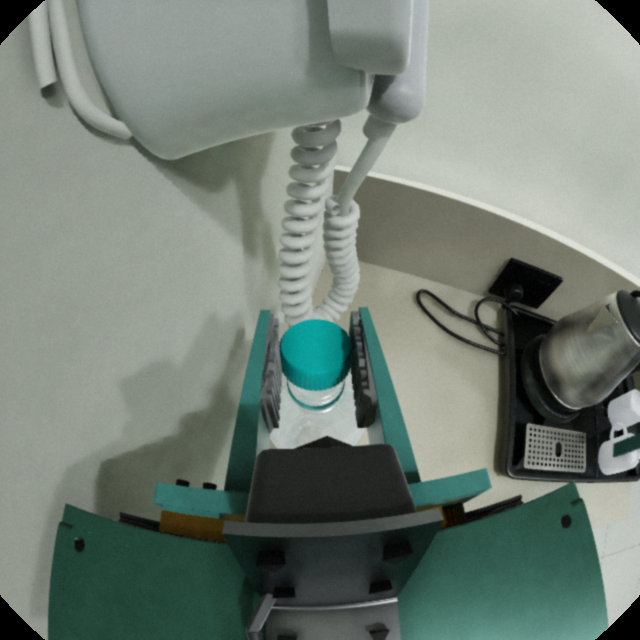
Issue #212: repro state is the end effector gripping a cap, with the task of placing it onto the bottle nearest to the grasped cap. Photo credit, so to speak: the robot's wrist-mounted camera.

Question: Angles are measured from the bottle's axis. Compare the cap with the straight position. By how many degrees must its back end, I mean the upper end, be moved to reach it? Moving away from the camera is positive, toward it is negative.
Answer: -14°

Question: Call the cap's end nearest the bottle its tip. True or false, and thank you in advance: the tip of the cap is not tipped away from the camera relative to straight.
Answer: True

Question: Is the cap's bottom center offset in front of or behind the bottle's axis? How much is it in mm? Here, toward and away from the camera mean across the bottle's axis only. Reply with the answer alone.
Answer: 1.8 mm behind

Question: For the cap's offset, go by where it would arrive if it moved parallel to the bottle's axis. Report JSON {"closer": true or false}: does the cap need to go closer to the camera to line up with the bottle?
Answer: {"closer": true}
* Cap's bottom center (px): (315, 361)
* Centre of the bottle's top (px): (316, 372)
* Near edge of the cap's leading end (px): (314, 391)
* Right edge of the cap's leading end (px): (351, 361)
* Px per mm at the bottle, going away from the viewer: 1.9
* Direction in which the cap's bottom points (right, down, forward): [-0.01, 0.72, 0.70]
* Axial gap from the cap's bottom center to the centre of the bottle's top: 10.2 mm
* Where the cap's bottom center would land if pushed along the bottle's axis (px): (315, 369)
